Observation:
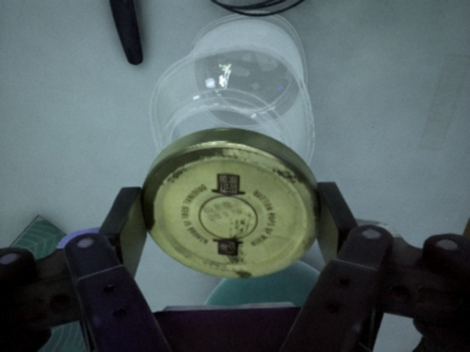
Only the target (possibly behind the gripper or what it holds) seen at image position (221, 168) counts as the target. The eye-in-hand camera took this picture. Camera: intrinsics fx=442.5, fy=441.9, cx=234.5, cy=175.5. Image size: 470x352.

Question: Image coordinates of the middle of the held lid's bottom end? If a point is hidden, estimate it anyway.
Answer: (231, 202)

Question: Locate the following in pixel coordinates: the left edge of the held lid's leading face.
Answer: (145, 183)

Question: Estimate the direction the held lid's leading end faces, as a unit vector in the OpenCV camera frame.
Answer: [0.10, -0.60, 0.80]

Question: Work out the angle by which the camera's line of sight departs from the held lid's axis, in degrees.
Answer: 41°

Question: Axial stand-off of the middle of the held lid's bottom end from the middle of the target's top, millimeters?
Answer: 26.6 mm

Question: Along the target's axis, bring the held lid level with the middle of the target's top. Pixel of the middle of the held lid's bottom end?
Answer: (238, 170)

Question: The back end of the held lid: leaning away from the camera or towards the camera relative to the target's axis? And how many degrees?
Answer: away, 8°

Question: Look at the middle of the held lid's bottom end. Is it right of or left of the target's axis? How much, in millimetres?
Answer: right, 7.5 mm

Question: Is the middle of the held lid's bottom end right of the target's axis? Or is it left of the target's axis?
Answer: right
